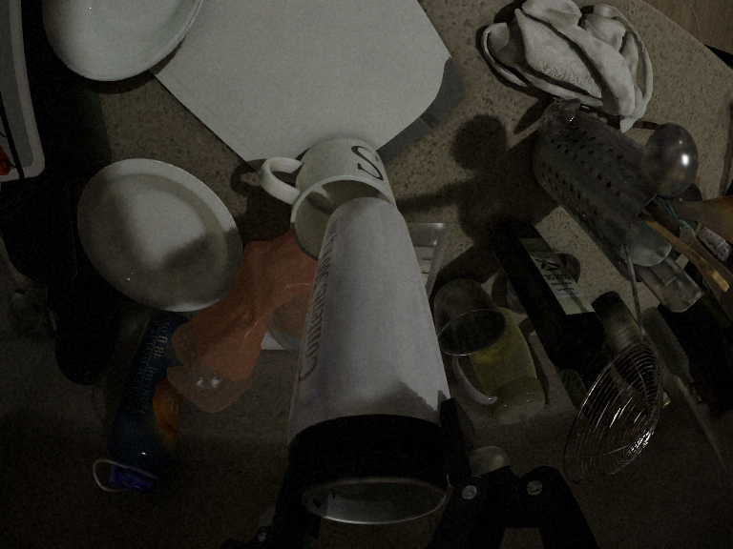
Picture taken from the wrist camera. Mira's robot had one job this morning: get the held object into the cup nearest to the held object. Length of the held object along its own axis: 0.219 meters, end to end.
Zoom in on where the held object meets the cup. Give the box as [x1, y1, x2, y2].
[130, 90, 580, 540]
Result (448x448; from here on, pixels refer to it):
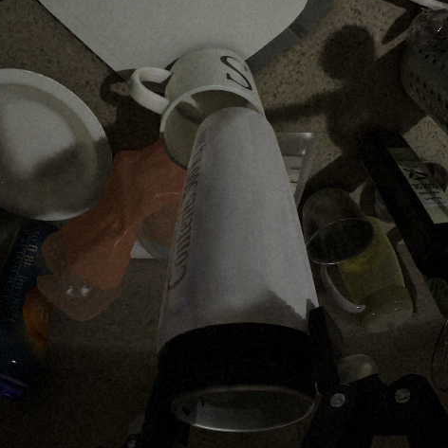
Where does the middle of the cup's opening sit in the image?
x=213, y=134
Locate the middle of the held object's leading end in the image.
x=235, y=144
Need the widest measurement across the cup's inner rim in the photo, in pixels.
100 px
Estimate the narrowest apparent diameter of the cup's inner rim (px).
83 px
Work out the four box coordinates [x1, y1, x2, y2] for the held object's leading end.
[194, 106, 275, 178]
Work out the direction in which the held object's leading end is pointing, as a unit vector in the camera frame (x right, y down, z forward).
[-0.01, -0.55, 0.83]
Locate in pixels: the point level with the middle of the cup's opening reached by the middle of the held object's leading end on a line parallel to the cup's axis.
x=234, y=139
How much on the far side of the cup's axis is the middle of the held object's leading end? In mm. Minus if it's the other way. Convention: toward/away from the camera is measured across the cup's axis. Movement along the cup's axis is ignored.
7.4
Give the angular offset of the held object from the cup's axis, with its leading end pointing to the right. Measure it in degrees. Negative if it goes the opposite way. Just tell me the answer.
4
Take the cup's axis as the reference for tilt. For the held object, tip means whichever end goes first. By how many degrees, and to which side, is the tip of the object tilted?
4° to the right
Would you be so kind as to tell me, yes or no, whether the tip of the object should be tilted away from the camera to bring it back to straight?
No
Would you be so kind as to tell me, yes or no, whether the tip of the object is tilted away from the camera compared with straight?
Yes
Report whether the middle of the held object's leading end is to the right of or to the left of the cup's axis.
Right
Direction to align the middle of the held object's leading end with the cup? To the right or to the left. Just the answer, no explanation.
Left
